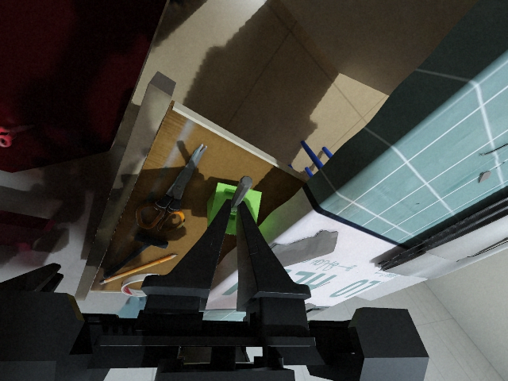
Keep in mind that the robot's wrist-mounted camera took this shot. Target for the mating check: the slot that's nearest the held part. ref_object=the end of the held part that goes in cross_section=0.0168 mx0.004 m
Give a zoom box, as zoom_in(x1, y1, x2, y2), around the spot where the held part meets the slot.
zoom_in(160, 150, 260, 250)
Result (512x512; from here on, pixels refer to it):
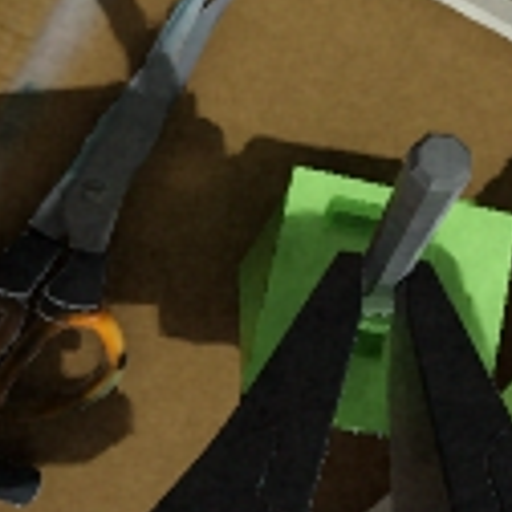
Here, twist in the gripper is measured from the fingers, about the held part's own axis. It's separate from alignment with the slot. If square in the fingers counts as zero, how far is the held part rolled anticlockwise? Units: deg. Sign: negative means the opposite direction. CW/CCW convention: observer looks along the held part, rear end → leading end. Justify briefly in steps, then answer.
Across its leading end, its midline runs from (318, 315) to (398, 317)
Square in the fingers, that would run from (318, 310) to (398, 321)
So it's rolled about 6° anticlockwise
Final answer: +6
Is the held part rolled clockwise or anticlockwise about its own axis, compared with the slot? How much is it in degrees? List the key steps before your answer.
Across its leading end, its midline runs from (318, 315) to (398, 317)
Matched to the slot, that would run from (319, 308) to (398, 323)
So it's rolled about 10° anticlockwise
Final answer: 10° anticlockwise
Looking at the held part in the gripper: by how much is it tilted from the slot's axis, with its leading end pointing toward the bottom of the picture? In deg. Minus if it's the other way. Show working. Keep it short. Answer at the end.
Leading end at (358, 316)
50 mm back along its center line: (394, 250)
If it were straight, that would be at (389, 275)
The difference has a component of 25.8 px toward the top of the picture
At about 7.02 px/mm, that's 25.8 / 7.02 = 3.7 mm
Its rear end leans asin(3.7 / 50) = 4° that way, so its leading end points toward the bottom of the picture
Final answer: +4
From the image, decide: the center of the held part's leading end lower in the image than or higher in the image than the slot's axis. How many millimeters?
0.5 mm higher
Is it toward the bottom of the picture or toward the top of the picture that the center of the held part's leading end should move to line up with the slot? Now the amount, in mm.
0.5 mm down
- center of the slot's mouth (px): (345, 335)
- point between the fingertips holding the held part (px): (386, 267)
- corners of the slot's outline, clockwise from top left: (303, 310), (393, 327), (386, 361), (296, 344)
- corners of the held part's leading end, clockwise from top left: (318, 312), (398, 314), (398, 319), (318, 317)
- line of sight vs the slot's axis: 7°
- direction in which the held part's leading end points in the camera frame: [-0.22, 0.29, 0.93]
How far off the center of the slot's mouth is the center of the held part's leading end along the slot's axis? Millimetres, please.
Hard to tell when looking along the axis: roughly 21 to 44 mm. A side view would help.
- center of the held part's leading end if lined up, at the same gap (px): (358, 318)
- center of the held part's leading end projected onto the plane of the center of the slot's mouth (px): (345, 333)
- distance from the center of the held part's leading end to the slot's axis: 0.5 mm
